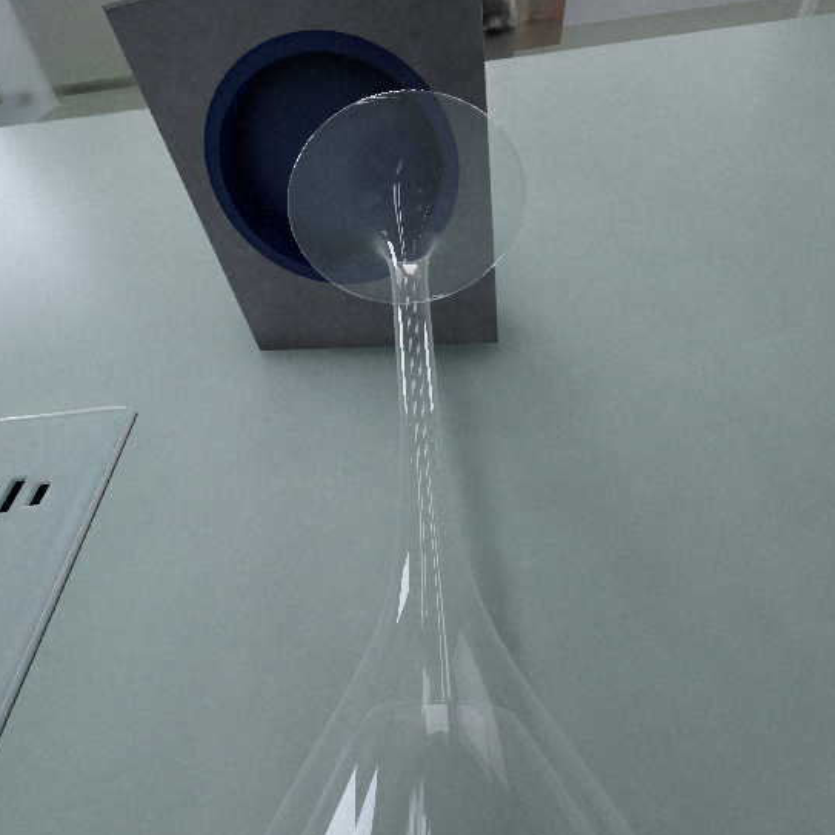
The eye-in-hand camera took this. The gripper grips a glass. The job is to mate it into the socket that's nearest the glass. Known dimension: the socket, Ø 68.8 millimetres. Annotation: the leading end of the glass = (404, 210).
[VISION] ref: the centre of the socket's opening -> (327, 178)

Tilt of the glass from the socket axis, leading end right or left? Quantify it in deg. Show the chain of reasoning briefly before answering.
Leading end at (404, 210)
50 mm back along its center line: (411, 332)
If it were straight, that would be at (377, 319)
The difference has a component of 36.8 px right
At about 4.54 px/mm, that's 36.8 / 4.54 = 8.1 mm
Its tail end leans asin(8.1 / 50) = 9° that way, so its leading end points left
=> left, 9°
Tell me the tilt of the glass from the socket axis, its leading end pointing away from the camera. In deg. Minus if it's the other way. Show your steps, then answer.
Leading end at (404, 210)
50 mm back along its center line: (411, 332)
If it were straight, that would be at (377, 319)
The difference has a component of 1.4 px away from the camera
At about 3.54 px/mm, that's 1.4 / 3.54 = 0.4 mm
Its tail end leans asin(0.4 / 50) = 0° that way
=> 0
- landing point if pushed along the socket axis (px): (407, 199)
